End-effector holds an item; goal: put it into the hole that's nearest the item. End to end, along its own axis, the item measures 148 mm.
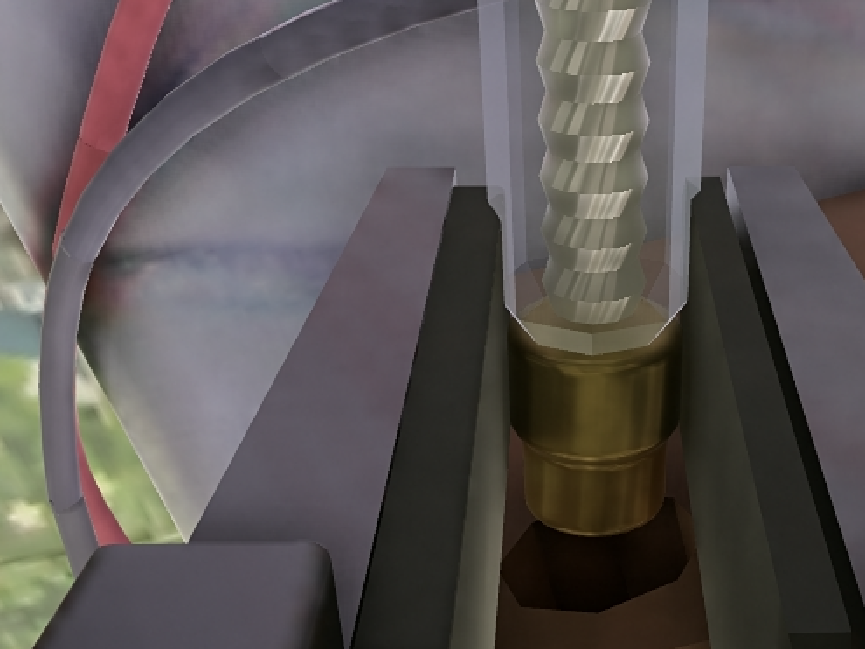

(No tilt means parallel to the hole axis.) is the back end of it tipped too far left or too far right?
right
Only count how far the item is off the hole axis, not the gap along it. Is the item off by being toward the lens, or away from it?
Away from the lens, 3 mm.
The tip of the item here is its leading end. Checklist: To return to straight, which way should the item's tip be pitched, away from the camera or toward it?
The tip should be pitched 5° toward the camera.
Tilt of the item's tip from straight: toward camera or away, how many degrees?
Away, 5°
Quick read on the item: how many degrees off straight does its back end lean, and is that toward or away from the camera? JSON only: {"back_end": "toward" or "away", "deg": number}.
{"back_end": "toward", "deg": 5}
